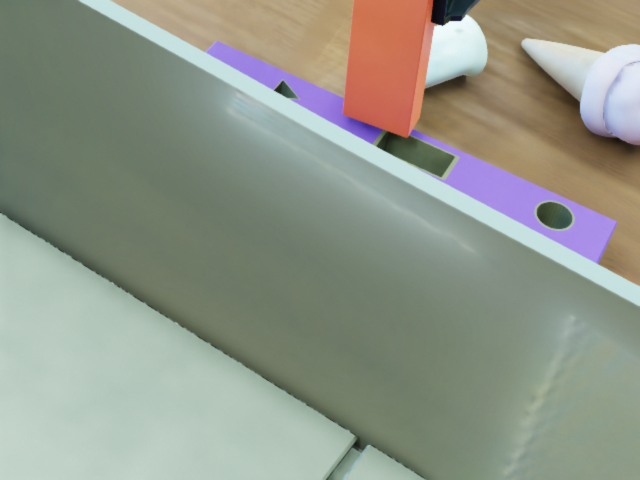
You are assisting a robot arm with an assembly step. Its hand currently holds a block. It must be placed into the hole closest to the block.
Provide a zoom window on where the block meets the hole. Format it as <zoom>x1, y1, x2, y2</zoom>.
<zoom>280, 0, 530, 250</zoom>
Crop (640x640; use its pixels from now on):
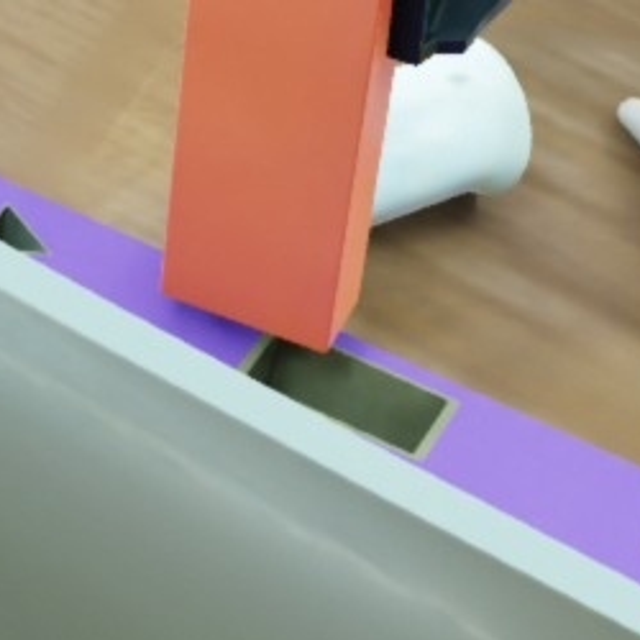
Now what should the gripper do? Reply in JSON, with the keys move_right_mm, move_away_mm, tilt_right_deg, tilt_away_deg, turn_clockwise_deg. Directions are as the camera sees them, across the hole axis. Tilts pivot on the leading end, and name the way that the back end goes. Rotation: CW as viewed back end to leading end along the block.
{"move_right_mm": 16.6, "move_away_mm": -10.9, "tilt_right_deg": 4, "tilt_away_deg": 3, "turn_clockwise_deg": 3}
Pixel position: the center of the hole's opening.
(346, 389)
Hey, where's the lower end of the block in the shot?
(258, 298)
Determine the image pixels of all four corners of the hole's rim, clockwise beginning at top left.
(282, 325), (449, 401), (413, 454), (243, 377)
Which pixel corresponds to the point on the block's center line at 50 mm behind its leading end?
(290, 48)
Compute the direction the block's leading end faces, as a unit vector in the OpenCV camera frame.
[-0.05, 0.64, 0.77]
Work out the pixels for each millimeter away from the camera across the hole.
4.4
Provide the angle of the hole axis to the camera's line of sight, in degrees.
47°
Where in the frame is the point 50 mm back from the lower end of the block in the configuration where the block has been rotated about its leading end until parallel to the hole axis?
(318, 43)
